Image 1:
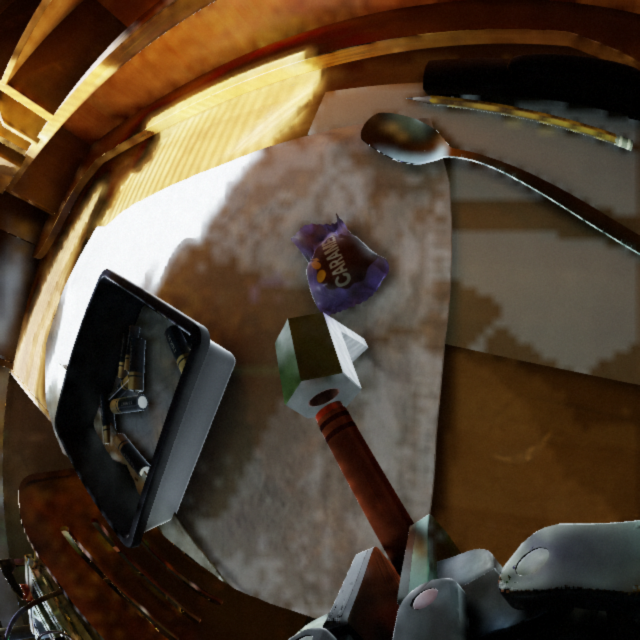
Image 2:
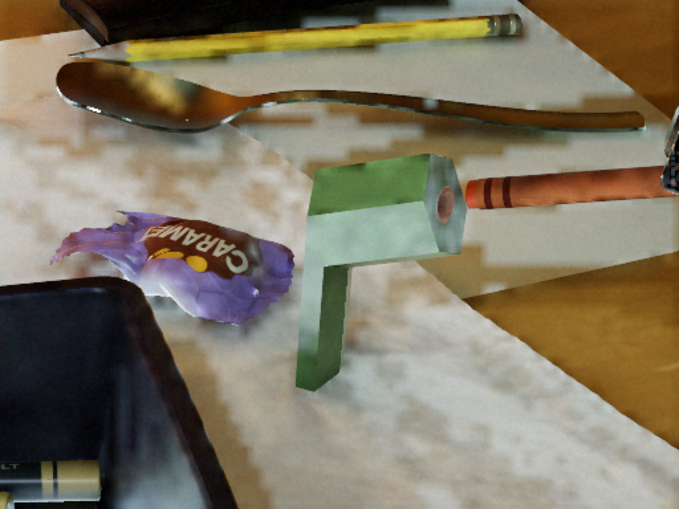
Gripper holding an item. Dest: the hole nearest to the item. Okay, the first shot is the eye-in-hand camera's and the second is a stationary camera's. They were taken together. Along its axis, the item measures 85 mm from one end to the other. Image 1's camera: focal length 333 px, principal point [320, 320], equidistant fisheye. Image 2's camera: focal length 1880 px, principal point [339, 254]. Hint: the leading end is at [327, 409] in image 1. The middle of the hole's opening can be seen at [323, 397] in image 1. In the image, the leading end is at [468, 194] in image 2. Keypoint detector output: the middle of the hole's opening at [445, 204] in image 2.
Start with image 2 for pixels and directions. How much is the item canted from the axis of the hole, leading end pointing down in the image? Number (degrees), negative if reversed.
-3.4
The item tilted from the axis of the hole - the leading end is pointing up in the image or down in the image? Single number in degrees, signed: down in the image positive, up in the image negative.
-3.4
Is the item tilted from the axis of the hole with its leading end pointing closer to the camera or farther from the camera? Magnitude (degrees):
11.5 degrees closer
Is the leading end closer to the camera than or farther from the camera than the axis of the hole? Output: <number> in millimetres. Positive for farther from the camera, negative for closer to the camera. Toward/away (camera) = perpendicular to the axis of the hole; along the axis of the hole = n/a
0
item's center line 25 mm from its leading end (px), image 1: [358, 466]
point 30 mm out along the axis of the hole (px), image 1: [342, 468]
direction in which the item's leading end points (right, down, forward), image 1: [-0.40, -0.63, 0.67]
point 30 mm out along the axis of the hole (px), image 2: [552, 190]
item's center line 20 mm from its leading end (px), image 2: [543, 189]
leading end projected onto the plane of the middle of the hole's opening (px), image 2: [445, 198]
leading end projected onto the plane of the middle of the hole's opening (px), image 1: [323, 395]
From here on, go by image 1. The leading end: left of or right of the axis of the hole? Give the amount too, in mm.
0 mm
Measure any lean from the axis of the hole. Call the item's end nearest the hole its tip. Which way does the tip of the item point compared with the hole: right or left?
Left
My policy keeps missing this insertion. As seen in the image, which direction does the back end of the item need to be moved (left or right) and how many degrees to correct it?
Left, 11.5 degrees
